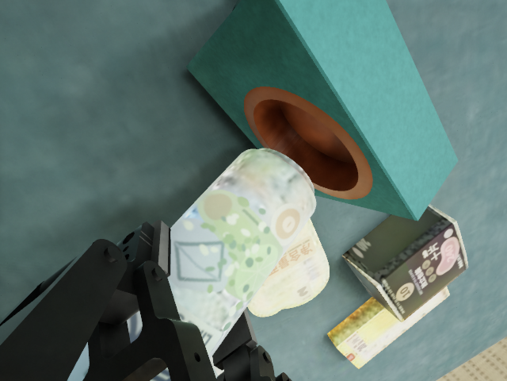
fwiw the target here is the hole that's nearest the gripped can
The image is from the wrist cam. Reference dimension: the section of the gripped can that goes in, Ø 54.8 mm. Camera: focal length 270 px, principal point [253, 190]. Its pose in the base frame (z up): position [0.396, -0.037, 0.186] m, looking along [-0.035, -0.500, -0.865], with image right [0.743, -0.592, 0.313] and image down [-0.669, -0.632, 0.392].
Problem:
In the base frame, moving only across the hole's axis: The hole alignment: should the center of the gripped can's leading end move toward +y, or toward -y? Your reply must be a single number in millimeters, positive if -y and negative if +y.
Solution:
-19.2

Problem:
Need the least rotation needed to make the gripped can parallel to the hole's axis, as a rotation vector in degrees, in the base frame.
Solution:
[1, -8, 5]

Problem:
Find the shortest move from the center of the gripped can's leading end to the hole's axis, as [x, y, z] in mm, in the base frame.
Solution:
[7.1, 19.2, 26.1]

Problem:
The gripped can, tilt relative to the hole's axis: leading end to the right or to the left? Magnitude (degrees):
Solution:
0 degrees

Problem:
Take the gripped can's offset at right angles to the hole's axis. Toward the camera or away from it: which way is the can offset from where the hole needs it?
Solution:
Away

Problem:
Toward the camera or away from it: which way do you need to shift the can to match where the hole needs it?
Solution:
Toward

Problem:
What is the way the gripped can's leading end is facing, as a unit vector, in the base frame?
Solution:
[0.92, -0.08, -0.39]

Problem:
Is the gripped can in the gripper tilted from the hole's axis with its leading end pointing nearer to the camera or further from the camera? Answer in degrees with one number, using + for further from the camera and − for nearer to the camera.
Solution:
9

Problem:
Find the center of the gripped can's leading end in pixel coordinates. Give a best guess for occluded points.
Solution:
[283, 175]

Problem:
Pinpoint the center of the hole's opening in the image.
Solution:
[301, 149]

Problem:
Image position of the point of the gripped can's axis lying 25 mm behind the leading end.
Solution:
[258, 206]

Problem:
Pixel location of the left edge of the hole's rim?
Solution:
[253, 110]

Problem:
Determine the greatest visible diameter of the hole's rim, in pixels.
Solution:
127

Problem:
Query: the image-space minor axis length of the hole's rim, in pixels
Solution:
55

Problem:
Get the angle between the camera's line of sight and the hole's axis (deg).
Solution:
66

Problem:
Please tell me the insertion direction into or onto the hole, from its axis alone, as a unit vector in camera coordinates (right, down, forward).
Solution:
[0.63, -0.75, 0.19]

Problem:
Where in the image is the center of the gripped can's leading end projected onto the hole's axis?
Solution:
[294, 157]

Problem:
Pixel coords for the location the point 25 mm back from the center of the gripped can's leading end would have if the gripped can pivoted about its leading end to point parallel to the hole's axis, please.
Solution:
[257, 207]
